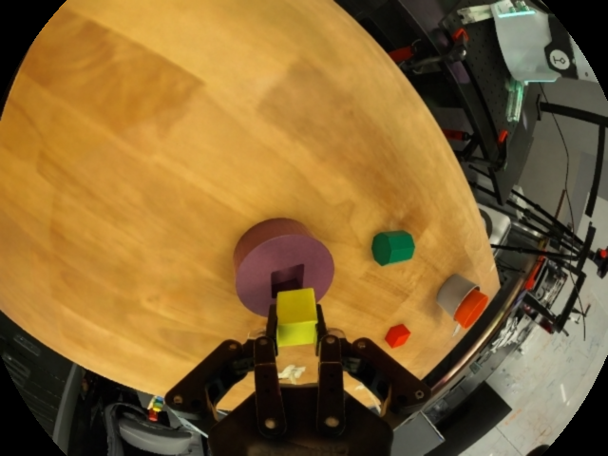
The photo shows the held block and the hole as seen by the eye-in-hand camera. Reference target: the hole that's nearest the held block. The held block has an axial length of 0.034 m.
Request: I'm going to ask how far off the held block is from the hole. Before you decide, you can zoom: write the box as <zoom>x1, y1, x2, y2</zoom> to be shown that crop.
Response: <zoom>230, 260, 340, 370</zoom>
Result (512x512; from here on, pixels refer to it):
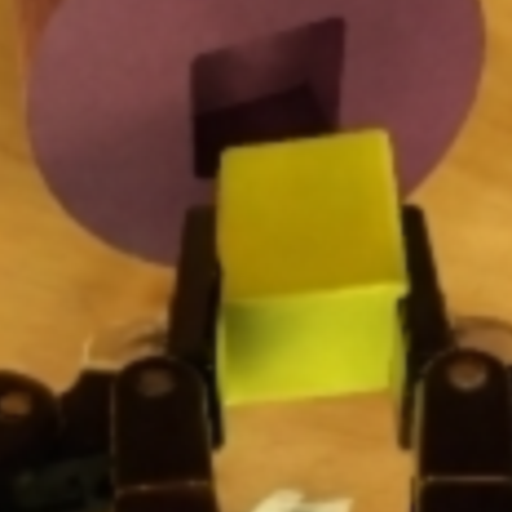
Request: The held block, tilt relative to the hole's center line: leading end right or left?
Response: right
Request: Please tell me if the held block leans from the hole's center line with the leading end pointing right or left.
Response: right
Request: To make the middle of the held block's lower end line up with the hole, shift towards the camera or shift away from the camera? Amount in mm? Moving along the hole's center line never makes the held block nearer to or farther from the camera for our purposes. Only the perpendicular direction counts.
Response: towards, 4.4 mm
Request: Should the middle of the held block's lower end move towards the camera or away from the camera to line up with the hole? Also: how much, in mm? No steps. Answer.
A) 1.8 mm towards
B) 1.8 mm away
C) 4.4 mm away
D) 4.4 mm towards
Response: D
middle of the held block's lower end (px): (302, 195)
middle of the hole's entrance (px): (268, 101)
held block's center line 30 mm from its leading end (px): (307, 328)
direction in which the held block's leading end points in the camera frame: [-0.05, -0.44, 0.89]
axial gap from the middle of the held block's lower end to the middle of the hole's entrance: 22.7 mm
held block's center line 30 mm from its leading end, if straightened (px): (359, 316)
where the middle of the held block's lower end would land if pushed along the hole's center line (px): (268, 120)
